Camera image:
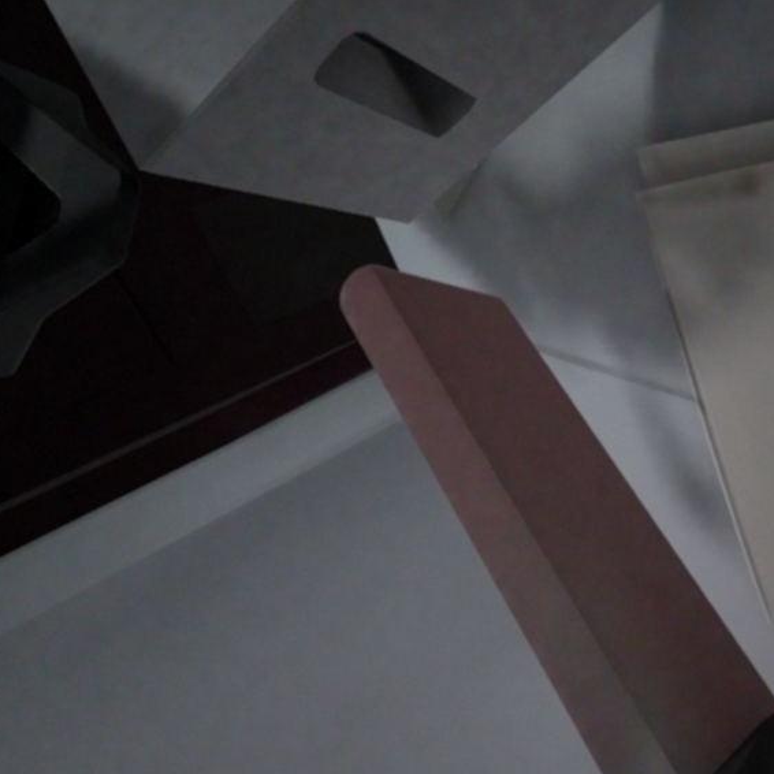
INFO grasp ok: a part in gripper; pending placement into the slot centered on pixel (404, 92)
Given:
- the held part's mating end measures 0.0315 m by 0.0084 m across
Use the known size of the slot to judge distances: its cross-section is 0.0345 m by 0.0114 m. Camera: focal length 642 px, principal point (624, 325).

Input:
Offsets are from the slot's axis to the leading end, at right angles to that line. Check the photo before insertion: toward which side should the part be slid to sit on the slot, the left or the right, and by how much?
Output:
The right, 14.5 mm
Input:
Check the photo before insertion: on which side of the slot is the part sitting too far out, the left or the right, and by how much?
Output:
The left, 14.5 mm
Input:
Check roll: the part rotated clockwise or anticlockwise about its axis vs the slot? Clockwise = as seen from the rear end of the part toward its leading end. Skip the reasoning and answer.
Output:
Clockwise
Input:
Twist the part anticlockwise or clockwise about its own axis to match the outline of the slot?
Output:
Anticlockwise
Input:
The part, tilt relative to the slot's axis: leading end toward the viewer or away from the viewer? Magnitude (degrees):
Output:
11° away
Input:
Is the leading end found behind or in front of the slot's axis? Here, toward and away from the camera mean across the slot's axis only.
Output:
In front
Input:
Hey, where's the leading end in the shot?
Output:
(420, 290)
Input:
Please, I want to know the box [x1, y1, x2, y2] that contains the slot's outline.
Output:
[314, 32, 473, 137]
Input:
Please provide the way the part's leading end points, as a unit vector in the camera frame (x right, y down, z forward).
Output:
[-0.58, -0.75, 0.33]
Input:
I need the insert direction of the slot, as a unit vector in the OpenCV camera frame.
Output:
[-0.55, -0.82, 0.15]
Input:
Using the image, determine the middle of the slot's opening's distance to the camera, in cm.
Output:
12.1 cm
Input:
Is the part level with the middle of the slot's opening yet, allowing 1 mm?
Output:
No
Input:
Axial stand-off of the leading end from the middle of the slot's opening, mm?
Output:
33.9 mm
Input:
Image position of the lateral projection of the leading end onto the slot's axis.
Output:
(509, 253)
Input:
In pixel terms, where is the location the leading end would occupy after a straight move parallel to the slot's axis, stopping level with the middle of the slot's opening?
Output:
(312, 114)
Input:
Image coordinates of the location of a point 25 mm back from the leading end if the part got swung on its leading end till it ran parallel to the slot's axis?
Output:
(508, 432)
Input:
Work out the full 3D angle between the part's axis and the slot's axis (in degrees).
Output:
11
